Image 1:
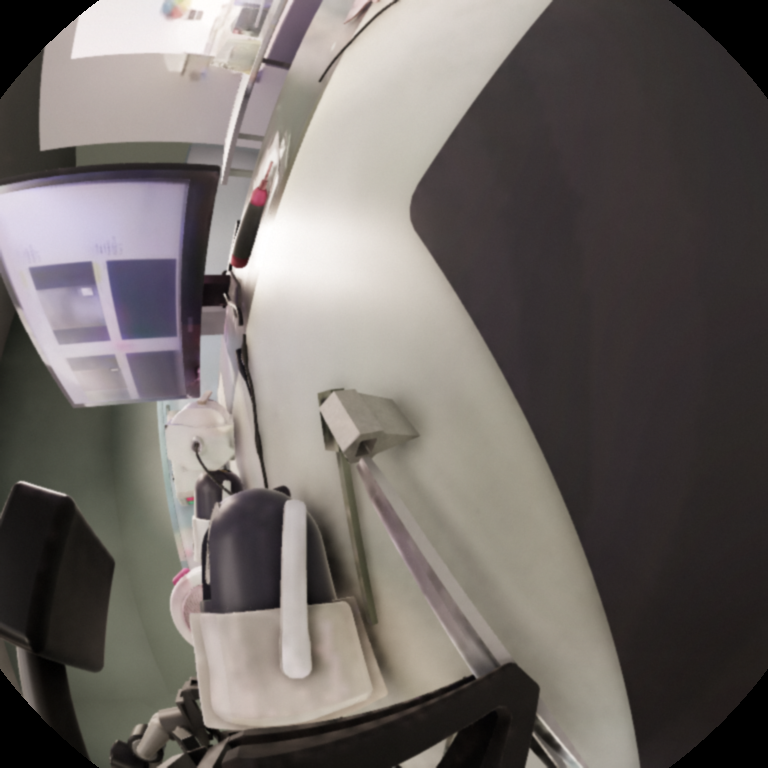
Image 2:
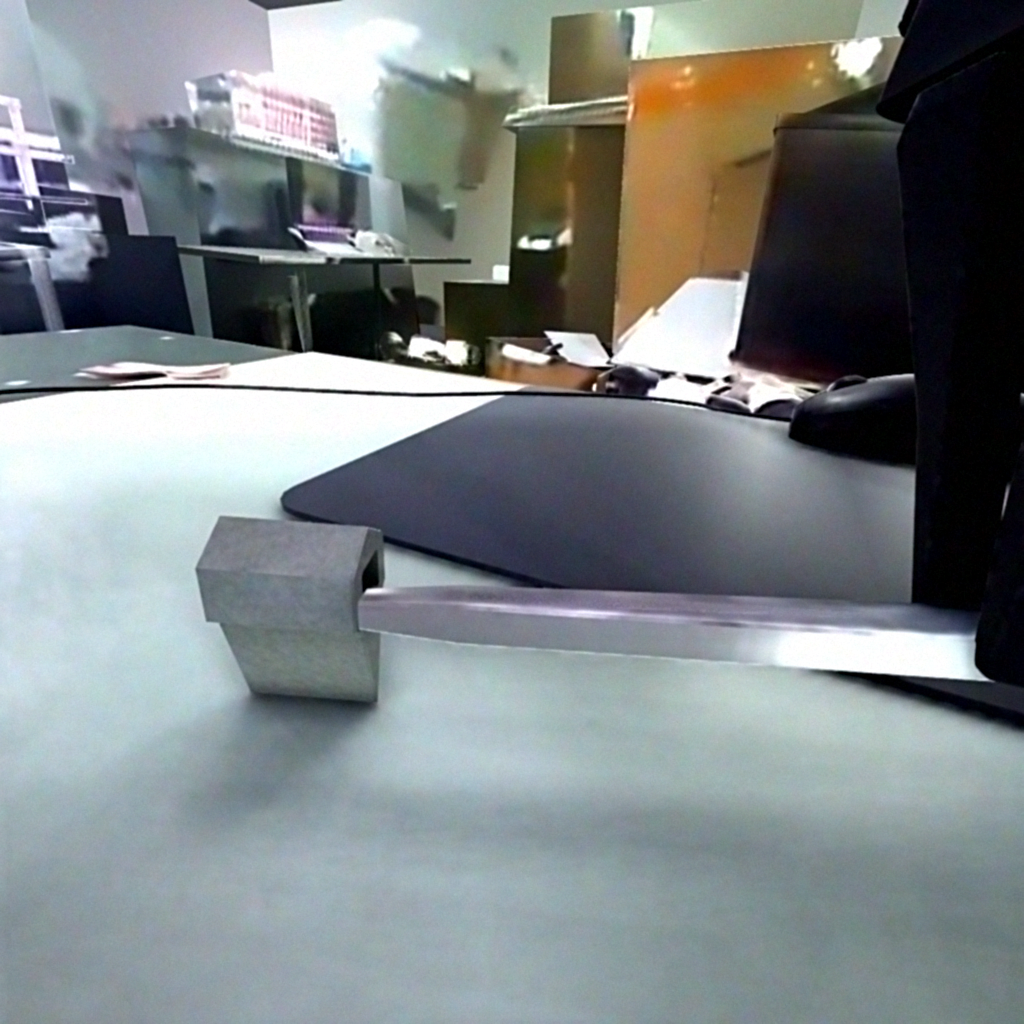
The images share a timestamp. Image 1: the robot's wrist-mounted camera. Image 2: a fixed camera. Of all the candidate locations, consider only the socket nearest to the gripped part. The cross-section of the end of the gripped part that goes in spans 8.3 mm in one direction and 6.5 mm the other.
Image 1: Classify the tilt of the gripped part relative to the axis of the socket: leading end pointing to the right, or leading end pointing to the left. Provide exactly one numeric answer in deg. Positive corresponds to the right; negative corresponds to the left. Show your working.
Leading end at (363, 462)
50 mm back along its center line: (428, 570)
If it were straight, that would be at (431, 569)
The difference has a component of 3.1 px to the left
At about 3.0 px/mm, that's 3.1 / 3.0 = 1.0 mm
Its back end leans asin(1.0 / 50) = 1° that way, so its leading end points to the right
Answer: +1
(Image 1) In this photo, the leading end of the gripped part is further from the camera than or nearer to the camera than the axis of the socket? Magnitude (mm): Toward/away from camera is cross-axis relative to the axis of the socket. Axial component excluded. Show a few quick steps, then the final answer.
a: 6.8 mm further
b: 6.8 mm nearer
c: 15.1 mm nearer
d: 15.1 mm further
Image 1: leading end at (363, 462), socket at (366, 447)
Image 2: leading end at (363, 608), socket at (370, 579)
Let g be the gap along the axis, d the offset away from image 1's camera, and s the offset to the right in image 1
s ≈ -3.9 mm
In image 1 it looks 4.4 mm out along the axis: 0.85 g + 0.52 d + 0.01 s = 4.4
In image 2 it looks 4.7 mm across the axis (down is positive): 0.92 d + 0.4 s = 4.7
Solving: g = 1.1 mm, d = 6.8 mm
Answer: a
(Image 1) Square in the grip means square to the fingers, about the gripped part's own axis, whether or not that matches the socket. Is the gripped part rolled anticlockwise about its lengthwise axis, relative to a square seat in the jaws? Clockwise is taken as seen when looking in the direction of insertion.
no
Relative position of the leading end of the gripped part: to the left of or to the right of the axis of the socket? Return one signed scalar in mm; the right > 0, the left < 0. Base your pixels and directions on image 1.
-3.9
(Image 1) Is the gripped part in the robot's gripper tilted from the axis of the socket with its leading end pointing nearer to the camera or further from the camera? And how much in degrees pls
1° further
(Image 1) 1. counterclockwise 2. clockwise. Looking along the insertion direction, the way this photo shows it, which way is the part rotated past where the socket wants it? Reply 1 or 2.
2
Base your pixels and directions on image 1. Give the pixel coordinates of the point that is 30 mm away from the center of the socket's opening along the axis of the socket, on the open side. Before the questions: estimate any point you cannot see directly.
(406, 510)
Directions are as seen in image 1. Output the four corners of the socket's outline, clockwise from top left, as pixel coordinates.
(360, 441), (377, 437), (371, 453), (354, 457)
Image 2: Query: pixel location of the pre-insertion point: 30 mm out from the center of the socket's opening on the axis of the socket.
(545, 592)
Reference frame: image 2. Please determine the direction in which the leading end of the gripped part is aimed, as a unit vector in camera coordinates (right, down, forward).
[-1.00, -0.05, 0.03]
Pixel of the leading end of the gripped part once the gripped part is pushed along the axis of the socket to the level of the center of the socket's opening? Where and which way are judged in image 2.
(357, 608)
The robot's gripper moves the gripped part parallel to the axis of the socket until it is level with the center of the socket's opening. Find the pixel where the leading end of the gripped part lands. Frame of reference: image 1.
(362, 460)
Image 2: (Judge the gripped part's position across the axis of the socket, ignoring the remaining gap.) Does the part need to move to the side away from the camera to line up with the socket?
Yes
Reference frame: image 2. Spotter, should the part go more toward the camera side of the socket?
No
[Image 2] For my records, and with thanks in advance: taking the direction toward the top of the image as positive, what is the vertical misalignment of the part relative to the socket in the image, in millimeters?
-4.9 mm
